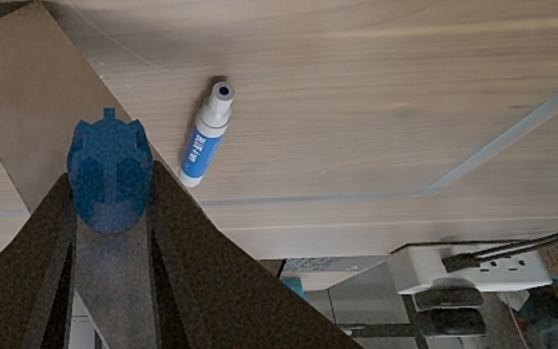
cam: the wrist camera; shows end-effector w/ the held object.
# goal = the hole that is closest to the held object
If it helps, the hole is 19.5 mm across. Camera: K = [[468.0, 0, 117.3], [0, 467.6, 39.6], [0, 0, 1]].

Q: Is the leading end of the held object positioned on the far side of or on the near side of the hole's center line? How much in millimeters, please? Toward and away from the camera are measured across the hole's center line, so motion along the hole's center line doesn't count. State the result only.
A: 6.2 mm to the near side
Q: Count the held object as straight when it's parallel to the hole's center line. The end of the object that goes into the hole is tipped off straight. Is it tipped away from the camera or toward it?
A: toward
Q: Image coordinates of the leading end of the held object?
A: [110, 195]
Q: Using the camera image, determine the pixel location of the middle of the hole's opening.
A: [111, 199]
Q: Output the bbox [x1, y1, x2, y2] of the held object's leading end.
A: [73, 161, 147, 233]
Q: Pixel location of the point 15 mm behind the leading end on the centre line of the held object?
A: [110, 169]
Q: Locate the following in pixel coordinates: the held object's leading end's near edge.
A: [110, 233]
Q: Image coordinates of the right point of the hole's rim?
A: [144, 199]
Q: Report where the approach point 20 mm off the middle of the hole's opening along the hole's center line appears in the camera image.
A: [111, 176]
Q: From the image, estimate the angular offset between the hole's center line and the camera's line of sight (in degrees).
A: 16
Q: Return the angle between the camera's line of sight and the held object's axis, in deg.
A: 21
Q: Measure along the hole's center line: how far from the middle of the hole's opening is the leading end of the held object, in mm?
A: 24.4 mm
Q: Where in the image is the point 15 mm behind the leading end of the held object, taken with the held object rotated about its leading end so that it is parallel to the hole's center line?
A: [110, 174]
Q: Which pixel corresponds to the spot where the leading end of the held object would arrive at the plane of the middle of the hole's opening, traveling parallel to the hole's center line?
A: [110, 222]
